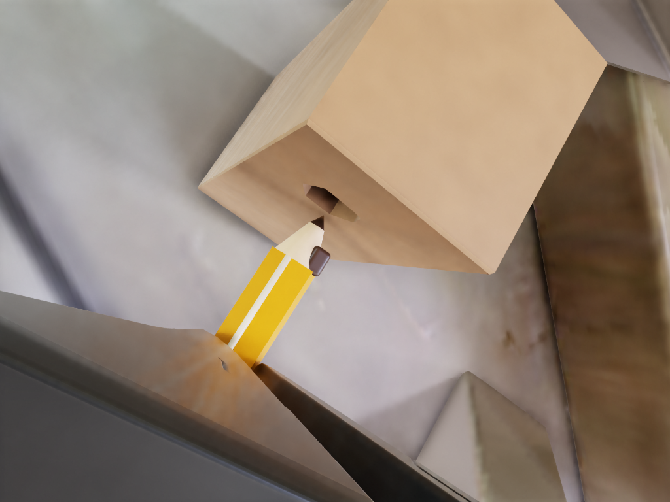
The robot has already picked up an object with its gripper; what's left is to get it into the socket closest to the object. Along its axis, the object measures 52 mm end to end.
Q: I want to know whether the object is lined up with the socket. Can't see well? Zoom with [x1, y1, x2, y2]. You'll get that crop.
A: [170, 160, 420, 410]
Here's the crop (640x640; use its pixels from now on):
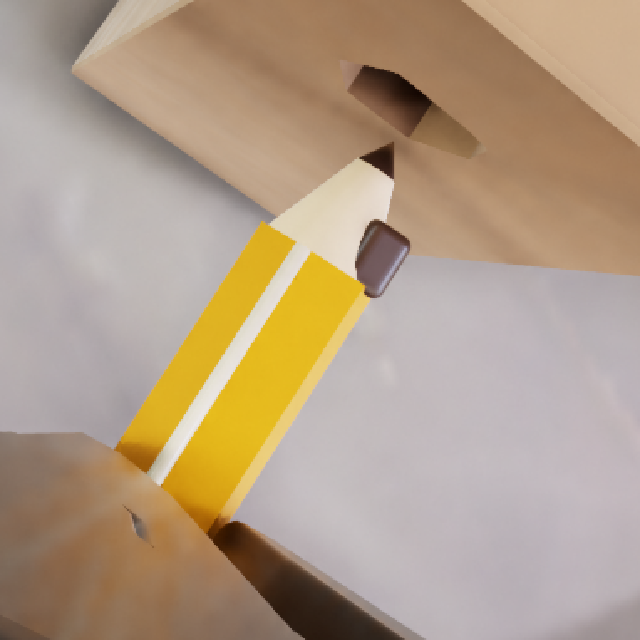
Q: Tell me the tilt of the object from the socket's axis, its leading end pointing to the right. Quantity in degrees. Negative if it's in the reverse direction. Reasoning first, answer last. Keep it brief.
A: Leading end at (394, 141)
20 mm back along its center line: (242, 376)
If it were straight, that would be at (243, 377)
The difference has a component of 1.1 px to the left
At about 14.3 px/mm, that's 1.1 / 14.3 = 0.1 mm
Its back end leans asin(0.1 / 20) = 0° that way
Final answer: 0
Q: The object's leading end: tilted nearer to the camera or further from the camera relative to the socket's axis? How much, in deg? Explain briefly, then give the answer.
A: If it were straight, the object would be seen about 75° from end-on
It's seen about 82° from end-on
Its back end leans 82 - 75 = 7° further from the camera, so its leading end points nearer to the camera
Final answer: nearer, 7°
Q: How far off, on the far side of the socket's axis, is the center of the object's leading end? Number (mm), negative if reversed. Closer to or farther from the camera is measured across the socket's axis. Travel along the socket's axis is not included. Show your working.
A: Leading end at (394, 141), socket at (408, 111)
Gap along the axis ≈ 0.0 mm
Pushed straight in, it lands at (394, 141)
Its miss has a component of 33.1 px further from the camera
Scale that way ≈ 3.82 px/mm
Offset = 33.1 / 3.82 = 8.7 mm
Final answer: 8.7
